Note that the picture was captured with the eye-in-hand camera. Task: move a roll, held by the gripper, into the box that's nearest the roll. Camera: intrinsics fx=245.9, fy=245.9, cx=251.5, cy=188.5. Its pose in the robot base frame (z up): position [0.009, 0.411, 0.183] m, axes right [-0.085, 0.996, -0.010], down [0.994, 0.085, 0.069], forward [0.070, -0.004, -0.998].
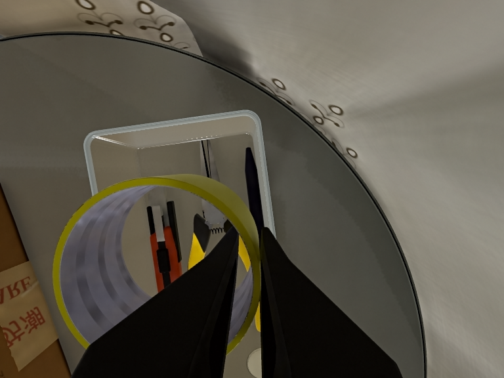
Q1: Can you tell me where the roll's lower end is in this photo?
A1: [187, 245]
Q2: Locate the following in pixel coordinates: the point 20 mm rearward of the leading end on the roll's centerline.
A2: [176, 258]
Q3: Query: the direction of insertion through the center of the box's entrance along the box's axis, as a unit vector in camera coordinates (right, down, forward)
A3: [0.01, -0.07, 1.00]
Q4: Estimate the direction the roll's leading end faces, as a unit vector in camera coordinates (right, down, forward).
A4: [0.01, -0.09, 1.00]
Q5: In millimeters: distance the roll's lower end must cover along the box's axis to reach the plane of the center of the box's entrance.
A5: 2.6 mm
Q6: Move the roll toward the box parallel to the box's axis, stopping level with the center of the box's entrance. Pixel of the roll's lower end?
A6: [188, 244]
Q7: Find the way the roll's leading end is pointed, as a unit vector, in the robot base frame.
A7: [-0.02, 0.00, -1.00]
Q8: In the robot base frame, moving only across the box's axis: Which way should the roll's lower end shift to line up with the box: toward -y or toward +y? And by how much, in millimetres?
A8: +y, 2.0 mm
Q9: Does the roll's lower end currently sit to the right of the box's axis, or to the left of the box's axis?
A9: Left
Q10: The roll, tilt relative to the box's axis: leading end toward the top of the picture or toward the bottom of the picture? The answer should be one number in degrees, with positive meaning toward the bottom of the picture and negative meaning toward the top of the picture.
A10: -1
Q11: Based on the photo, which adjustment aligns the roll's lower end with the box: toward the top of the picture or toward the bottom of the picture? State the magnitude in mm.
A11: Down, 11.3 mm
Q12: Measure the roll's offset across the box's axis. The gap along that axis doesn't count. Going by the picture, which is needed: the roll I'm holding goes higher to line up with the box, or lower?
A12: lower
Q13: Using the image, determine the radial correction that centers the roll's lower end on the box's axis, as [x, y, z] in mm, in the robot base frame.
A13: [11.2, 2.0, 0.0]
